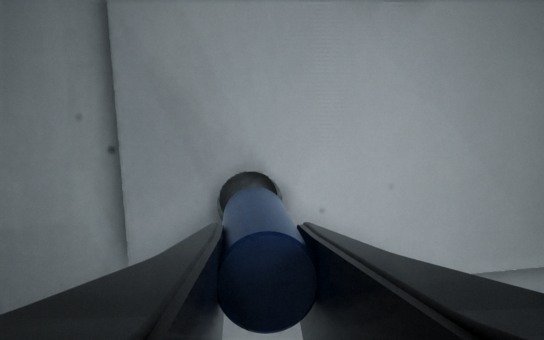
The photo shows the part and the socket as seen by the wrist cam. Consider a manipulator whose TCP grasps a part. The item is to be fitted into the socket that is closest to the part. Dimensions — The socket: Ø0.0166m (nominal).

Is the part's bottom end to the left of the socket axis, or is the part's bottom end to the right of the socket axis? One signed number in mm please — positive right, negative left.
+1.1
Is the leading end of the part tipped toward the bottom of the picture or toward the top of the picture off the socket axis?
up
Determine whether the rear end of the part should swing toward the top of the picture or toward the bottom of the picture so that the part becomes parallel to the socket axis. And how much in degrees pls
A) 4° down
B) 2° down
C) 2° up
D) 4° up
D
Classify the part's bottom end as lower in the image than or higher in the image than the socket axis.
lower
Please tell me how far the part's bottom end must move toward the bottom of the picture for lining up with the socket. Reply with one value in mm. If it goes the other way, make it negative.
-3.2
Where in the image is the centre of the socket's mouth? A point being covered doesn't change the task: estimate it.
(250, 203)
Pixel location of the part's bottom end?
(254, 217)
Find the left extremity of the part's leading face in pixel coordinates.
(223, 217)
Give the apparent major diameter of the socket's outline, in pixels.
65
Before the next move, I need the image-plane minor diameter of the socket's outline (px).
64
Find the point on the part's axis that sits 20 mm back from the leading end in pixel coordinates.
(258, 236)
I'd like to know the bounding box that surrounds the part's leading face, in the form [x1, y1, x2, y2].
[223, 186, 285, 248]
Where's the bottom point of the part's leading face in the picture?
(254, 248)
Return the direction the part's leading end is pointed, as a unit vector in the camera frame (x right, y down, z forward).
[-0.07, -0.10, 0.99]
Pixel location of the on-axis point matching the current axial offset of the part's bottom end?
(250, 205)
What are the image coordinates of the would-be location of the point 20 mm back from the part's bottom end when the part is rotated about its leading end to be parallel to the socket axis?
(258, 230)
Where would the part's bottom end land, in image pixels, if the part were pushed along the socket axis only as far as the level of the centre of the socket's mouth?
(254, 216)
